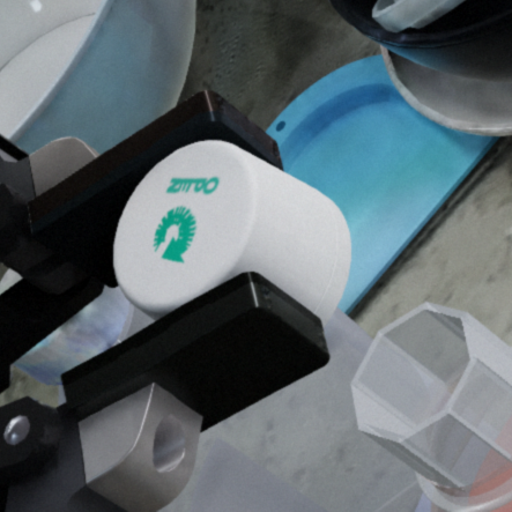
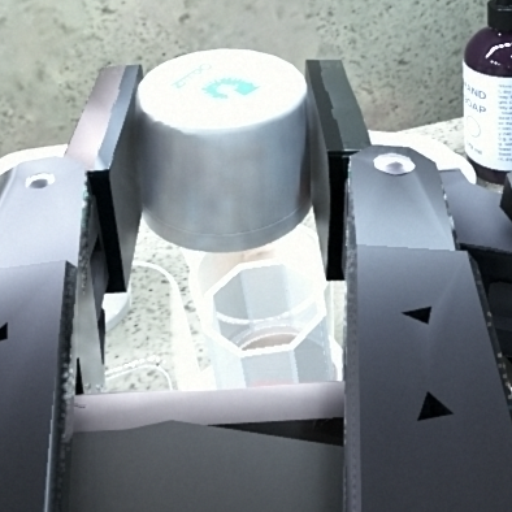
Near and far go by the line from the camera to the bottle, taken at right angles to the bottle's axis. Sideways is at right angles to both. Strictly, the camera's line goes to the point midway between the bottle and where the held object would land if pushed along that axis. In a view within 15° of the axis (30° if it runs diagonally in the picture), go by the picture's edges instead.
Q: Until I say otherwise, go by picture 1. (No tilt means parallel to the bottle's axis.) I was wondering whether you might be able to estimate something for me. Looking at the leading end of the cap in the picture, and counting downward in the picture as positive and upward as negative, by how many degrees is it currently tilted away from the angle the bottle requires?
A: -4°

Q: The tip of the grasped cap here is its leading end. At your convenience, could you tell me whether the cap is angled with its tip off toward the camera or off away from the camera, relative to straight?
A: Away

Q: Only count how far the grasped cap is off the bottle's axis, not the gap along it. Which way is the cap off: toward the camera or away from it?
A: Away from the camera, 4.5 mm.

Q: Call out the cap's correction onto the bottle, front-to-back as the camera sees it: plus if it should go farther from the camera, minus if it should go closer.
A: -4.5 mm

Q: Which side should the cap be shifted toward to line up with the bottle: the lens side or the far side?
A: the lens side
